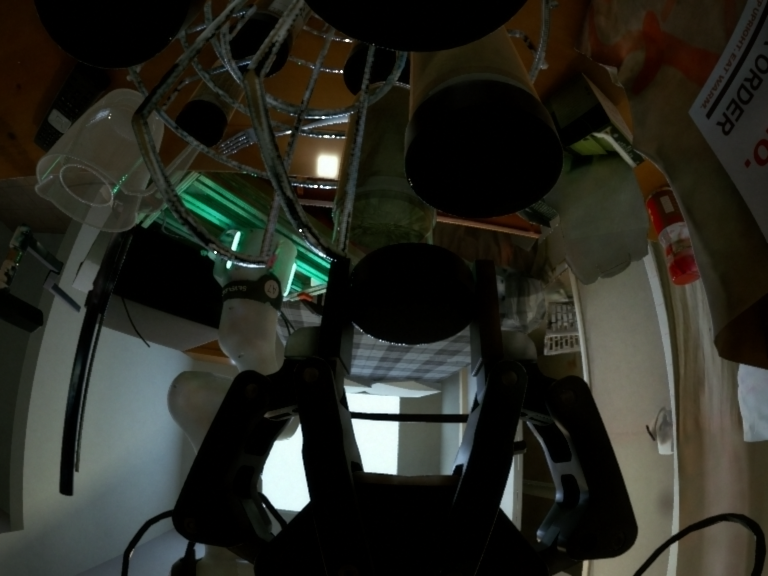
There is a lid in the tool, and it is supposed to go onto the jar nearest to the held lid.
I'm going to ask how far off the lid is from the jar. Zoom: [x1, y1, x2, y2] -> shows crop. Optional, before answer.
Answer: [310, 170, 550, 410]
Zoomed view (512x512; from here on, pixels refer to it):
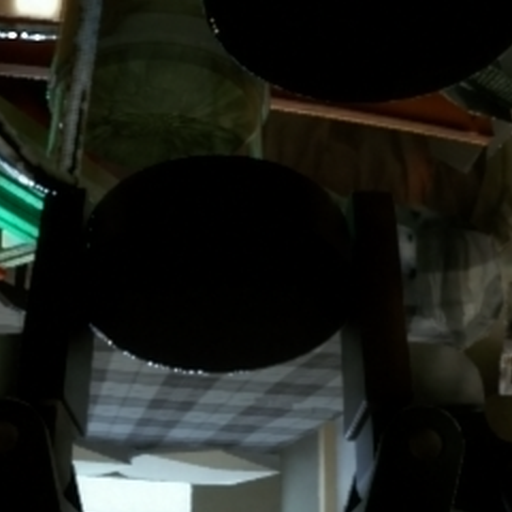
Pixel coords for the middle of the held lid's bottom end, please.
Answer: x=217, y=248
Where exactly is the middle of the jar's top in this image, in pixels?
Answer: x=157, y=121
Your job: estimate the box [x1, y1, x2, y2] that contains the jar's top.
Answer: [61, 59, 255, 171]
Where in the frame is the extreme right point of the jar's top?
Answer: x=255, y=124
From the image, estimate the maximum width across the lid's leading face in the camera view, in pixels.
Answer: 264 px
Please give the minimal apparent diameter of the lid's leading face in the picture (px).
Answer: 167 px
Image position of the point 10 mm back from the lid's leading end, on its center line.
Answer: x=217, y=296
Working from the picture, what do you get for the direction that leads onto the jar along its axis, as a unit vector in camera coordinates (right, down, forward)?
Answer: [0.04, -0.91, 0.41]
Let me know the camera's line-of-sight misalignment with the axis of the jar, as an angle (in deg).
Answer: 55.5°
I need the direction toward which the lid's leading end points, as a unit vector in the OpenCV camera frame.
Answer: [0.05, -0.78, 0.62]
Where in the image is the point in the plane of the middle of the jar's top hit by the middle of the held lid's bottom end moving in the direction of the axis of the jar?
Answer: x=217, y=118
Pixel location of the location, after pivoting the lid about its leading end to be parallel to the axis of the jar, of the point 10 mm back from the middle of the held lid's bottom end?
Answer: x=216, y=303
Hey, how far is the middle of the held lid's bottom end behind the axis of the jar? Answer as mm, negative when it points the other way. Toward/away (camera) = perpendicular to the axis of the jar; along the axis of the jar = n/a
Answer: -1
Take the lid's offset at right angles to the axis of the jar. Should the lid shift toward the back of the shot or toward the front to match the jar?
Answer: Toward the back
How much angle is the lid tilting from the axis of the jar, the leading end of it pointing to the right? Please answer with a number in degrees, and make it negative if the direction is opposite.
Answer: +0.1
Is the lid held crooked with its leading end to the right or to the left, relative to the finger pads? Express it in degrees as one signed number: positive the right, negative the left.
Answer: -0.4
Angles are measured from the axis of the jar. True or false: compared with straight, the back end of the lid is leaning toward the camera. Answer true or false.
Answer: true
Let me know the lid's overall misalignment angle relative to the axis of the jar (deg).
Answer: 13.8°
